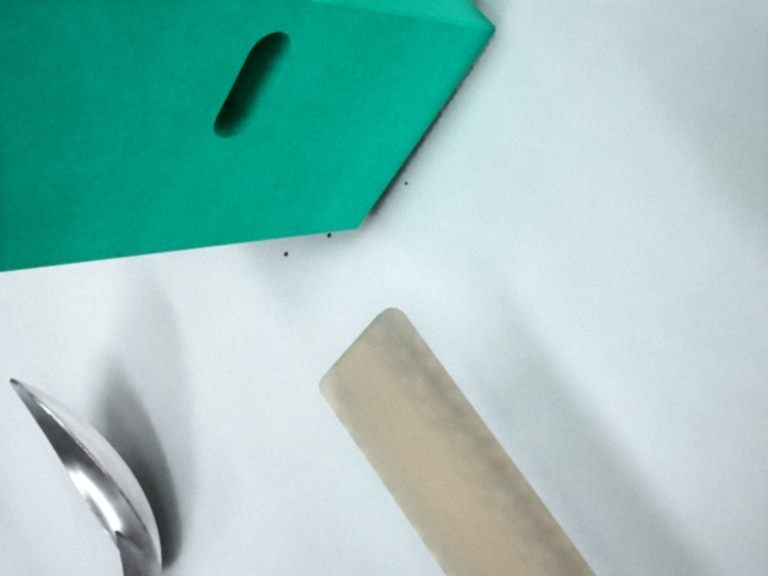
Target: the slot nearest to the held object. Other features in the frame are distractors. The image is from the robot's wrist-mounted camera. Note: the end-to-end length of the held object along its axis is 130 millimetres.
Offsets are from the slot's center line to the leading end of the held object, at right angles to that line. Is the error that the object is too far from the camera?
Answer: Yes
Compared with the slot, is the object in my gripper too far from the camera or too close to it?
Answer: It's too far from the camera.
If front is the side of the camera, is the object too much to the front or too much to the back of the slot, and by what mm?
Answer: Too much to the back, 5 mm.
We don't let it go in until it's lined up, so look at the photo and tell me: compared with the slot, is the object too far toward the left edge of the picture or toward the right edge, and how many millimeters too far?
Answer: Toward the left edge, 7 mm
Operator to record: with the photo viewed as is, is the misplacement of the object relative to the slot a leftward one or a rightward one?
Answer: Leftward
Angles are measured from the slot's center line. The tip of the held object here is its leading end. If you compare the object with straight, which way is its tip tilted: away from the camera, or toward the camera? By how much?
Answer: Toward the camera, 4 degrees
